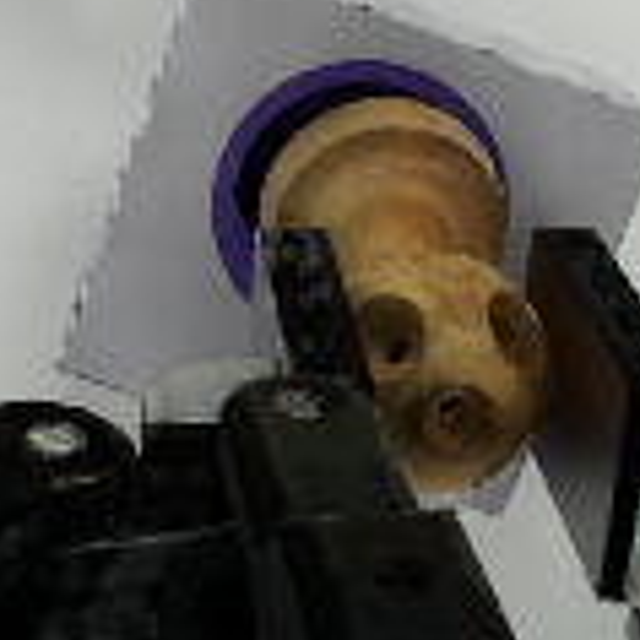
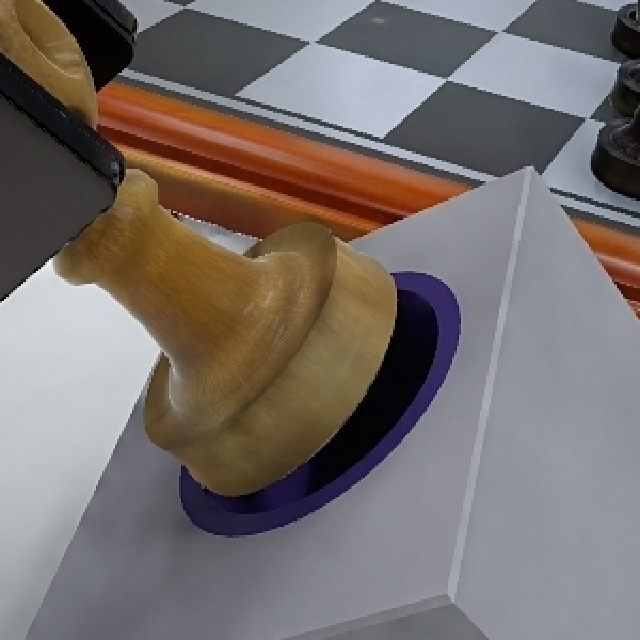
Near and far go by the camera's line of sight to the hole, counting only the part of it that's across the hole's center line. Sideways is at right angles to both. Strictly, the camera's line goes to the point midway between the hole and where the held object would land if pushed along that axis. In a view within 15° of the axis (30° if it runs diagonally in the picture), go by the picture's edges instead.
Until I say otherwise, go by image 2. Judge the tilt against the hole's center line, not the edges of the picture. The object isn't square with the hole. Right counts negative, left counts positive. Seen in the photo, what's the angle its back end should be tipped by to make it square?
-9°

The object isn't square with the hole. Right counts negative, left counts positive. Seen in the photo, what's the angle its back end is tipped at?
9°

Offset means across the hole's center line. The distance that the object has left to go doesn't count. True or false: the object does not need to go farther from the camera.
False

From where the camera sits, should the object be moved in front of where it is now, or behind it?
behind
